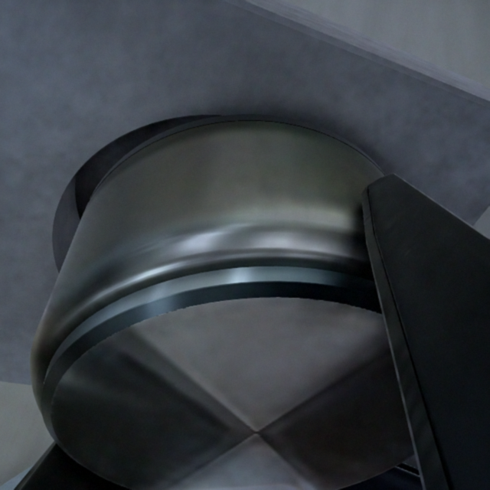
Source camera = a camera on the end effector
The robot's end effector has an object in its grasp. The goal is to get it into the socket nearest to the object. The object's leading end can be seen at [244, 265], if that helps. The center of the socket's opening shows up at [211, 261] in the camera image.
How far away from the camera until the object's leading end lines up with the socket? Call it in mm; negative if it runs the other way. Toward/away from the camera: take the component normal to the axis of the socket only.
3

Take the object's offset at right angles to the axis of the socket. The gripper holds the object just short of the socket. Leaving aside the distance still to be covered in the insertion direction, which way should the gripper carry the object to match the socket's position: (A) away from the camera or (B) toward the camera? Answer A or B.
A

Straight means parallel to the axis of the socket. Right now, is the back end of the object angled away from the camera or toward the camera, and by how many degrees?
Away from the camera, 3 degrees

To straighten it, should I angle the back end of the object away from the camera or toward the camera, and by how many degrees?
Toward the camera, 3 degrees

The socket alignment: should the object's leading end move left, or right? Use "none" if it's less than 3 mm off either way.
left

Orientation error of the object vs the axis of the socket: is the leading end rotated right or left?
right

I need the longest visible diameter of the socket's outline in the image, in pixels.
307 px

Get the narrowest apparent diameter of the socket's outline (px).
240 px

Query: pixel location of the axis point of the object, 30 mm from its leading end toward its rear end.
[252, 385]

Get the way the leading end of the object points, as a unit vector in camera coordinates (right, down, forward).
[-0.05, -0.65, 0.76]

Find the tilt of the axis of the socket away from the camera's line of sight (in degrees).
40 deg

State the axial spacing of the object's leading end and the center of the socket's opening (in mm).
6 mm

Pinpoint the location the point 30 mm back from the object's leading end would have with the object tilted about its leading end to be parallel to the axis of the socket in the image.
[260, 380]

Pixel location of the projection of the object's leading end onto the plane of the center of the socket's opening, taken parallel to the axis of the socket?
[241, 247]

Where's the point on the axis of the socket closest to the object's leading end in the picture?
[212, 278]
